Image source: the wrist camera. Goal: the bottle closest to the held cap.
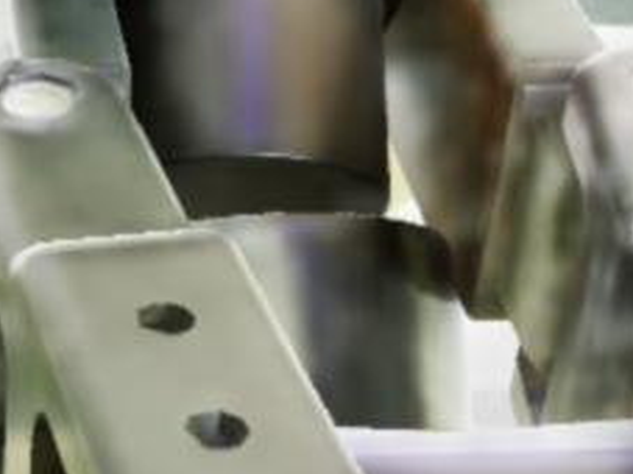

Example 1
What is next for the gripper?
Tilt the held cap's back end 7 degrees towards the camera, pivoting on its leading end. Shift the held cap 2.0 mm left. Then guide it straight on.

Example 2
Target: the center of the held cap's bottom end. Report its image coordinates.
(258, 255)

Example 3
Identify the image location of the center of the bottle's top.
(231, 214)

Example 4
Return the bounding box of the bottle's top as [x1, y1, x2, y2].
[76, 155, 390, 265]

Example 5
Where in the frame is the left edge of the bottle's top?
(73, 219)

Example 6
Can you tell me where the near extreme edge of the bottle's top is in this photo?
(228, 154)

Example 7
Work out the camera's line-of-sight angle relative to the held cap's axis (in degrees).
78

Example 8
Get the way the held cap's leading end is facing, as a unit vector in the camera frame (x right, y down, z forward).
[-0.02, -0.98, 0.20]

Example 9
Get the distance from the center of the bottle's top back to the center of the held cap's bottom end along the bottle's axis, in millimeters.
3.5

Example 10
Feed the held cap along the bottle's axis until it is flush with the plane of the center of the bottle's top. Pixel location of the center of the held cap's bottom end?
(257, 213)

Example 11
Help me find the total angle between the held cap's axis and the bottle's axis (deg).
7
